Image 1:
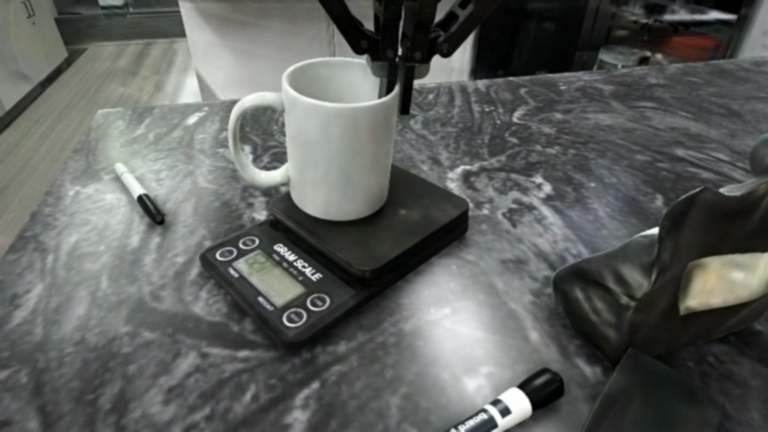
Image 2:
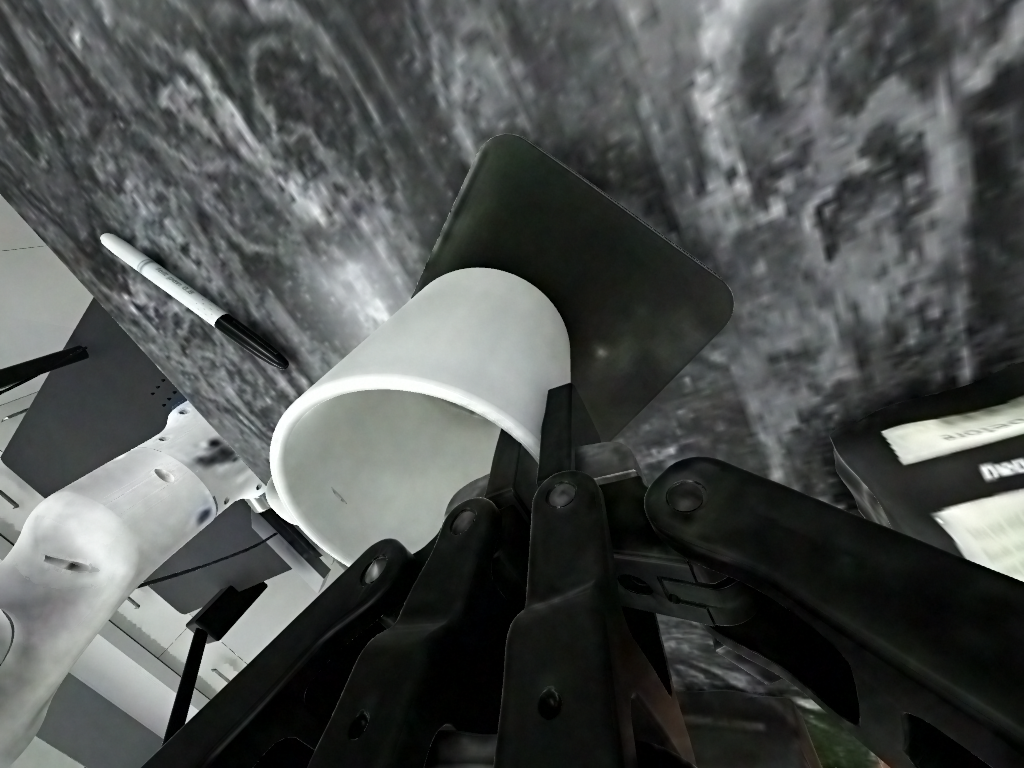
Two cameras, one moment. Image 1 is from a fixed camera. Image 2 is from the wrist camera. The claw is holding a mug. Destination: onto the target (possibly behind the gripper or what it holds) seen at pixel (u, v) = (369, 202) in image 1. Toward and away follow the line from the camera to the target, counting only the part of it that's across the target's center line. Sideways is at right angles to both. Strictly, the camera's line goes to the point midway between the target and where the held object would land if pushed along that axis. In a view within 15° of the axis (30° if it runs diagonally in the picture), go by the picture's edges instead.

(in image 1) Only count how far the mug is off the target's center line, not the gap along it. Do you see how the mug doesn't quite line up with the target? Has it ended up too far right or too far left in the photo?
It's ended up too far left.
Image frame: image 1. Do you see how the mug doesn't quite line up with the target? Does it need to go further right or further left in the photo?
It needs to go further right.
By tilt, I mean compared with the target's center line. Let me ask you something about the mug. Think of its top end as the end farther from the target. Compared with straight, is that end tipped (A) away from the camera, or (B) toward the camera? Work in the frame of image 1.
B
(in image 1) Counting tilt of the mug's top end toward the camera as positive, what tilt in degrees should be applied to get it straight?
-5°
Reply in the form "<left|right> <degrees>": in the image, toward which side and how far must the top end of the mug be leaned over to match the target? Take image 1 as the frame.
left 4
